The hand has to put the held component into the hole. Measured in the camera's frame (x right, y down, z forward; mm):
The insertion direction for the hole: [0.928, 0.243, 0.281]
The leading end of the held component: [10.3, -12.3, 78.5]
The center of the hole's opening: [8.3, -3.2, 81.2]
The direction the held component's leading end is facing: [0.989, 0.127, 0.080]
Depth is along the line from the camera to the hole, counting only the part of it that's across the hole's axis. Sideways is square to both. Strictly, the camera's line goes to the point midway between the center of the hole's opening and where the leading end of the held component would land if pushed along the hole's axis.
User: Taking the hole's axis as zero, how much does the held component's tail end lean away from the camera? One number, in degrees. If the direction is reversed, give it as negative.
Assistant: 11

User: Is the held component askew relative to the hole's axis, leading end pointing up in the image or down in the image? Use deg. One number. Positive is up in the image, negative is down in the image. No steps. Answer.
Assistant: 9

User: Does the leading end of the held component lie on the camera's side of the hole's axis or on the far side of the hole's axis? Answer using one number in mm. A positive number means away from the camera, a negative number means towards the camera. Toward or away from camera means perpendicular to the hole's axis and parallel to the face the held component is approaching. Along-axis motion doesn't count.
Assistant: -1.3

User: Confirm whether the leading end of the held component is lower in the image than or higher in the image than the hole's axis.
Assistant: higher
